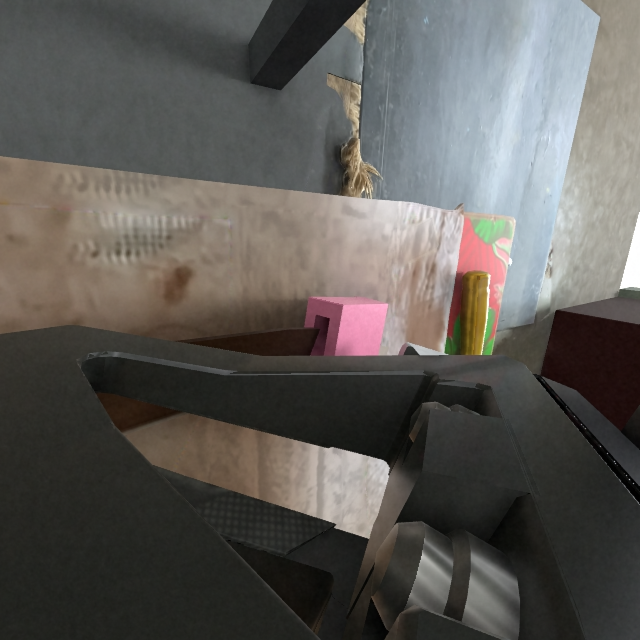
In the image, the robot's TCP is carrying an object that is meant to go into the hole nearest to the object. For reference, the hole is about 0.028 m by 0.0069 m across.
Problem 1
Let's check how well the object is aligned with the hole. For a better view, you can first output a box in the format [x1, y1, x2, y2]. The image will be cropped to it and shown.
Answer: [260, 280, 410, 430]
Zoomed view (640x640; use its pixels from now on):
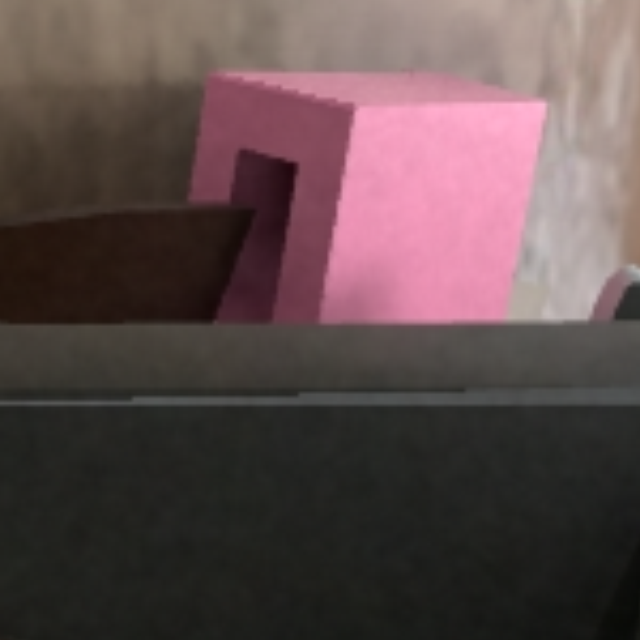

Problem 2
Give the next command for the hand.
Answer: Turn the object 13 degrees anticlockwise, as seen from its rear end. Then slide it straight in.

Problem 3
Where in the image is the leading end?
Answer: (216, 297)

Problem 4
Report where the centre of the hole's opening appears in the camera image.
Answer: (244, 300)

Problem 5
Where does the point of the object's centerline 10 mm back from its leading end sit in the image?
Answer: (149, 313)

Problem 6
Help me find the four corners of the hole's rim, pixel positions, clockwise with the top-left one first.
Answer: (237, 146), (298, 163), (250, 453), (193, 428)

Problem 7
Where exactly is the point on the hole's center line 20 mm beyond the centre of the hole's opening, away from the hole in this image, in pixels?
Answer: (101, 333)

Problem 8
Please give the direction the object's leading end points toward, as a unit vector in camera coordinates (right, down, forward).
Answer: [0.55, -0.06, 0.83]

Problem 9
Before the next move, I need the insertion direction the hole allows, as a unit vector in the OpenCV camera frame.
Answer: [0.57, -0.05, 0.82]

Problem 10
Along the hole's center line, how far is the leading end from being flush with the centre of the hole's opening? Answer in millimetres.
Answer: 2.1 mm

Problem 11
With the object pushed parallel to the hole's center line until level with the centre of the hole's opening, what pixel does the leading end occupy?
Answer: (229, 294)

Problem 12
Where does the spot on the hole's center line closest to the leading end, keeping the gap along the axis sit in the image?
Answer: (231, 303)

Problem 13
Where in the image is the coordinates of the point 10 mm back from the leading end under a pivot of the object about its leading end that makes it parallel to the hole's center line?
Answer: (147, 312)
